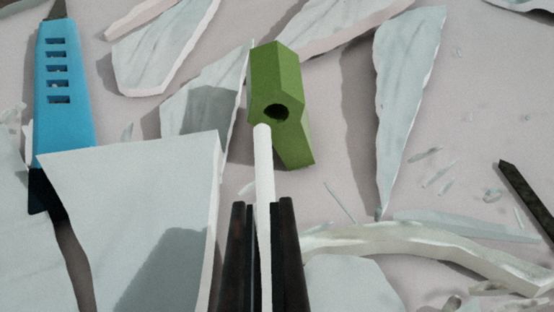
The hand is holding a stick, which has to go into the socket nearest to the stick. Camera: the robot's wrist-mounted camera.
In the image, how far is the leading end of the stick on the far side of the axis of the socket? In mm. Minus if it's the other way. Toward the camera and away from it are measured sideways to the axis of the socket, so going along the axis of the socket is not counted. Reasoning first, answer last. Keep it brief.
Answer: Leading end at (261, 125), socket at (276, 113)
Gap along the axis ≈ 5.7 mm
Pushed straight in, it lands at (261, 116)
Its miss has a component of 1.9 px farther from the camera
Scale that way ≈ 1.87 px/mm
Offset = 1.9 / 1.87 = 1.0 mm
Answer: 1.0
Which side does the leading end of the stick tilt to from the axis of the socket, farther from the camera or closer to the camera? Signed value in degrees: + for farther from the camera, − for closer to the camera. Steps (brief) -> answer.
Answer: If it were straight, the stick would be seen about 42° from end-on
It's seen about 55° from end-on
Its rear end leans 55 - 42 = 13° farther from the camera, so its leading end points closer to the camera
Answer: -13
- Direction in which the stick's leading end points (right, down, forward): [-0.06, -0.84, 0.53]
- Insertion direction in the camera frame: [-0.06, -0.70, 0.71]
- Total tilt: 13°
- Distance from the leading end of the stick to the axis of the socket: 6.2 mm
